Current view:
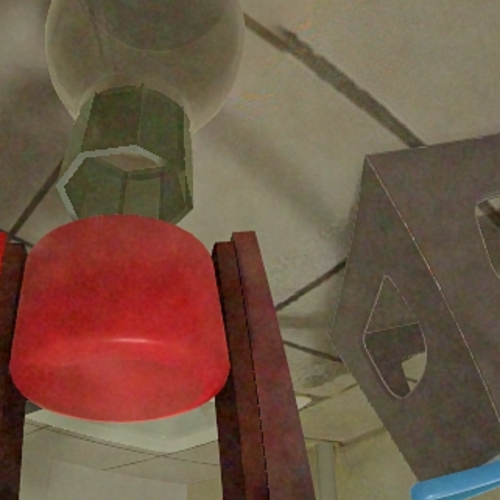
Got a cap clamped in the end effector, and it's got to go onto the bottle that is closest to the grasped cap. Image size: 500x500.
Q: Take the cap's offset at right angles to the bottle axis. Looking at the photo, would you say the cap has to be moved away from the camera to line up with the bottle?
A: No
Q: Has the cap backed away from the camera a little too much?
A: Yes
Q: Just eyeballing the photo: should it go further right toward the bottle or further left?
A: It should go further left.
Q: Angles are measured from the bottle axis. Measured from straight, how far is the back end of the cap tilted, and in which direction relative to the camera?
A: 2°, toward the camera
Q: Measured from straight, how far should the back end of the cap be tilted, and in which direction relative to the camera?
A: 2°, away from the camera
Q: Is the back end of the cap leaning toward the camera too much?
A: Yes
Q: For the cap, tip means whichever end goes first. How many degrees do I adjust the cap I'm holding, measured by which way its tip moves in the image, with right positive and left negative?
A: 6°
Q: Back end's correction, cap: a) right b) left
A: b
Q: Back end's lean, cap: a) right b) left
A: a
